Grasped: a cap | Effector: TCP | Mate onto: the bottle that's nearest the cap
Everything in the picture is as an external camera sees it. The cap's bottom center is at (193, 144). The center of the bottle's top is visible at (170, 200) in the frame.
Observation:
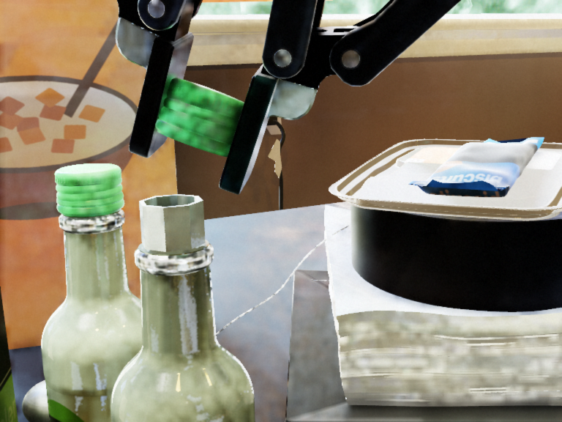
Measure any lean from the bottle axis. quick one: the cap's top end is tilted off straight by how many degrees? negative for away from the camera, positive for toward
-3°

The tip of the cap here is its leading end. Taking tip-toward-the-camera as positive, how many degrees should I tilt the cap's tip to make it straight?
-3 degrees

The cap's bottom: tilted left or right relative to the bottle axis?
Left

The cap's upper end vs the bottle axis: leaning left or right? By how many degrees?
Right, 22 deg

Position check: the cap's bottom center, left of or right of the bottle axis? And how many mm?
Right, 7.9 mm

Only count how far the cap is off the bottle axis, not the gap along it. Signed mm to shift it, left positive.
7.9 mm

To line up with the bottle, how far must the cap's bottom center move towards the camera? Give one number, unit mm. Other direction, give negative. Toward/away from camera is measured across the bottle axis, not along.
-6.5

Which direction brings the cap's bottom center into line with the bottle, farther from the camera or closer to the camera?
Farther

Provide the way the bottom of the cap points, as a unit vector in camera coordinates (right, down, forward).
[-0.34, 0.93, 0.10]

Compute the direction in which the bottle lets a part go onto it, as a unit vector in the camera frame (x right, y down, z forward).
[0.03, 0.98, 0.22]

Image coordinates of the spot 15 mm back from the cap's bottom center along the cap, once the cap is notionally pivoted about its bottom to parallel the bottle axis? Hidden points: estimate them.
(190, 94)

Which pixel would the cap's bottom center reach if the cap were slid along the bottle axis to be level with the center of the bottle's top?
(196, 203)
